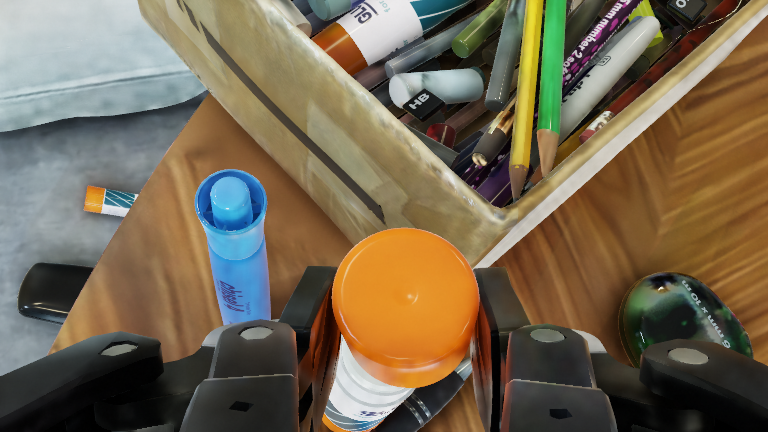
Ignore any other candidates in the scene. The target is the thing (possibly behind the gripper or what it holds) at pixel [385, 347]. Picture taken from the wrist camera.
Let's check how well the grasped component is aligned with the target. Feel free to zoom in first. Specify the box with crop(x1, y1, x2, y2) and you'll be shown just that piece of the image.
crop(270, 182, 520, 432)
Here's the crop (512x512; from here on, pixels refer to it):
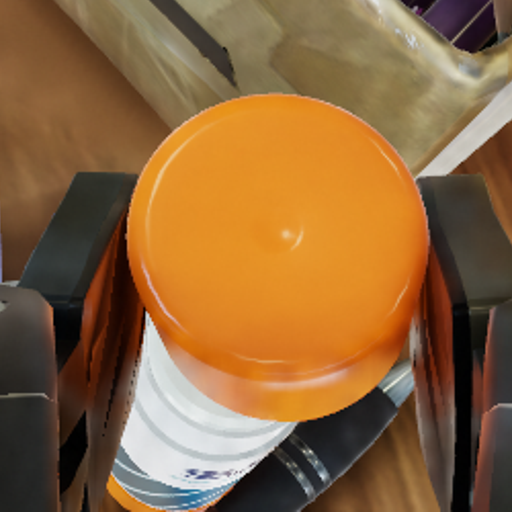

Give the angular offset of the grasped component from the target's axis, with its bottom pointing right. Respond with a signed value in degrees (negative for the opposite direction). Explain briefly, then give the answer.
Bottom at (282, 291)
20 mm back along its center line: (283, 243)
If it were straight, that would be at (320, 239)
The difference has a component of 36.6 px left
At about 10.53 px/mm, that's 36.6 / 10.53 = 3.5 mm
Its rear end leans asin(3.5 / 20) = 10° that way, so its bottom points right
=> 10

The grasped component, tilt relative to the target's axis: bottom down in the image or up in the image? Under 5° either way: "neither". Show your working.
Bottom at (282, 291)
20 mm back along its center line: (283, 243)
If it were straight, that would be at (320, 239)
The difference has a component of 5.0 px down in the image
At about 10.37 px/mm, that's 5.0 / 10.37 = 0.5 mm
Its rear end leans asin(0.5 / 20) = 1° that way, so its bottom points up in the image
=> neither

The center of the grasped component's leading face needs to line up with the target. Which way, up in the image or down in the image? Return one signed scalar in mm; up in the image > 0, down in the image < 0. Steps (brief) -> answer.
Bottom at (282, 291), target at (236, 338)
Gap along the axis ≈ 33.8 mm
Pushed straight on, it lands at (234, 356)
Its miss has a component of 17.5 px down in the image
Scale that way ≈ 7.74 px/mm
Offset = 17.5 / 7.74 = 2.3 mm
=> 2.3
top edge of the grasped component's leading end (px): (280, 167)
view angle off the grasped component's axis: 13°
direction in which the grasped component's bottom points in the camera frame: [0.03, 0.37, 0.93]
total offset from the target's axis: 2.3 mm
